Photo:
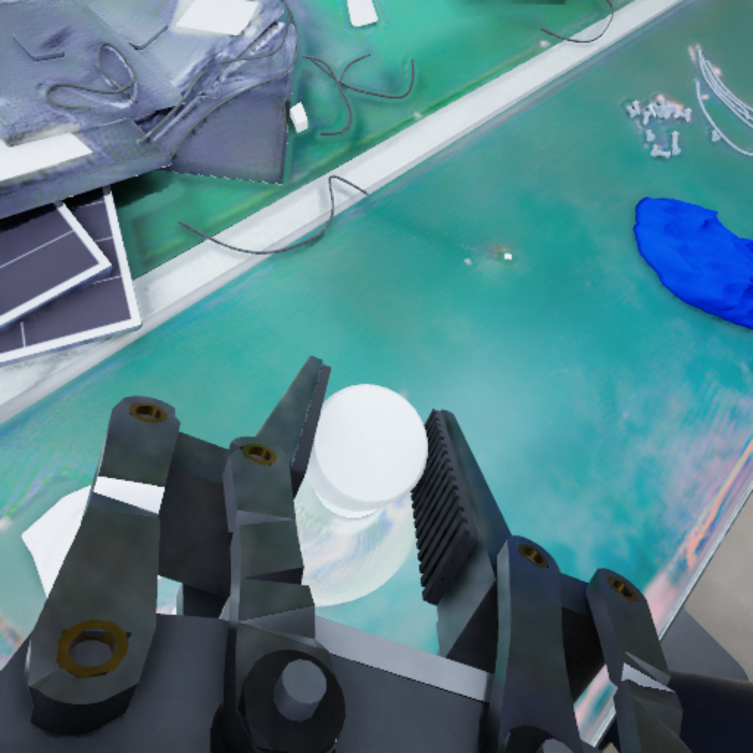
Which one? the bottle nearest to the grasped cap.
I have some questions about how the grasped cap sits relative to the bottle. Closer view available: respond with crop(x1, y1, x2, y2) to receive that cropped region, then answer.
crop(240, 380, 430, 570)
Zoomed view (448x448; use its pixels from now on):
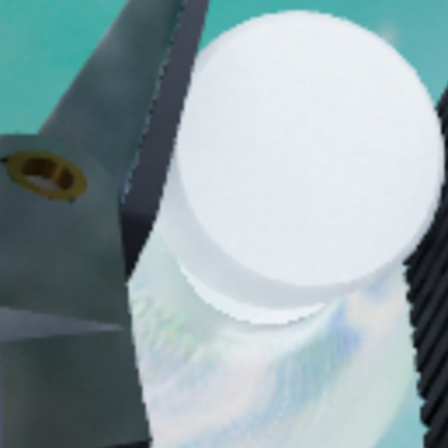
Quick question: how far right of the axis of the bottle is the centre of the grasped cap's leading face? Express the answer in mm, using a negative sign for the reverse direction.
-2.8
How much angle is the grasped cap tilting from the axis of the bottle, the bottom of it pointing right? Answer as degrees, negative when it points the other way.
-6
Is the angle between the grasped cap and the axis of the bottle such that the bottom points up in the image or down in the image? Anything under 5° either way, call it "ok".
Up
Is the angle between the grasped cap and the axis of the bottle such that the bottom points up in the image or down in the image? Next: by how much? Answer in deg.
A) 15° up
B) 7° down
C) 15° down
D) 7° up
D
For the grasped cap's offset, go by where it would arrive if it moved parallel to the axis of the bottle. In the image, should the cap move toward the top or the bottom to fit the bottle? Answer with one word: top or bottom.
top
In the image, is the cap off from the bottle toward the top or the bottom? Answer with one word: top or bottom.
bottom
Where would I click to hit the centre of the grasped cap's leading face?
(278, 169)
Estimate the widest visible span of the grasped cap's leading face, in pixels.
272 px
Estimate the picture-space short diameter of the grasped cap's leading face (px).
261 px
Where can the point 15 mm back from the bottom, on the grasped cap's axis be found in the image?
(307, 150)
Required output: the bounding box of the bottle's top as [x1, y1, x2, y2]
[173, 140, 359, 324]
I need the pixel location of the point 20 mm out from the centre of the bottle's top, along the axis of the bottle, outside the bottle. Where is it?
(283, 196)
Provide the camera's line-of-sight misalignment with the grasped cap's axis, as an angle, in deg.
16°
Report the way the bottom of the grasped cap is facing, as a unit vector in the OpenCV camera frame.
[-0.26, 0.29, 0.92]
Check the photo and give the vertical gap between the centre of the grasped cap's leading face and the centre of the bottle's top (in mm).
37.7 mm
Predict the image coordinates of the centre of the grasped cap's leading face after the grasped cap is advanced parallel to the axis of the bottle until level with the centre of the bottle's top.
(249, 236)
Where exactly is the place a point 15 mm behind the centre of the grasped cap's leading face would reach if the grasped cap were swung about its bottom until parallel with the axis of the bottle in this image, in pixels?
(294, 134)
